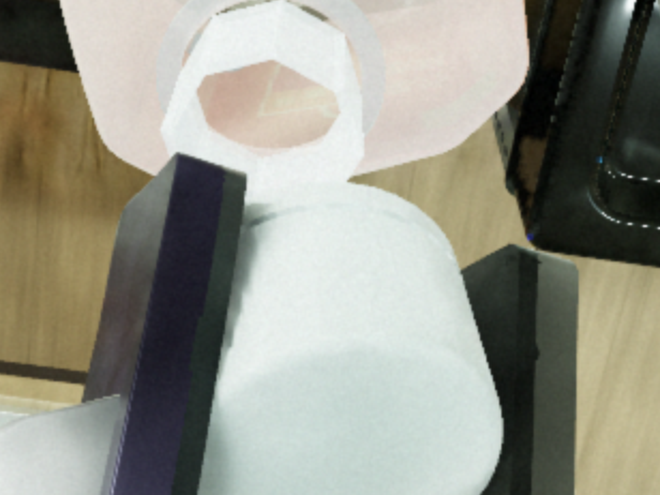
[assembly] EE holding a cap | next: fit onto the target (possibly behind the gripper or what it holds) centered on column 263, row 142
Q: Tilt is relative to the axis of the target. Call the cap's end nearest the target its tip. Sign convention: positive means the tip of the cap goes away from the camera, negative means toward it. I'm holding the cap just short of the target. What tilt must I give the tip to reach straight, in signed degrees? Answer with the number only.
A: 5

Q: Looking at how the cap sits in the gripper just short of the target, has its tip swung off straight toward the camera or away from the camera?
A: Its tip has swung 5° toward the camera.

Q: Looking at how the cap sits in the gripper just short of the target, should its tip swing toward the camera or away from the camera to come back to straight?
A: Its tip should swing 5° away from the camera.

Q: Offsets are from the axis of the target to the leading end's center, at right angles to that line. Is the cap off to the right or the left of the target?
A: It's off to the right.

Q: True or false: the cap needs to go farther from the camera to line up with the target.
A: False

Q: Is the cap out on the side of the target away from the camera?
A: Yes

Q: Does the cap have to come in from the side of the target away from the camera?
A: Yes

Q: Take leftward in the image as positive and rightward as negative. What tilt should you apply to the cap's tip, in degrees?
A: -9°

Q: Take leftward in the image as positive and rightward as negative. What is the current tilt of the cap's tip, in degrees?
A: 9°

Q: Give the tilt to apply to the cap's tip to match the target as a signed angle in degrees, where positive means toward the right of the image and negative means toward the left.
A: +9°
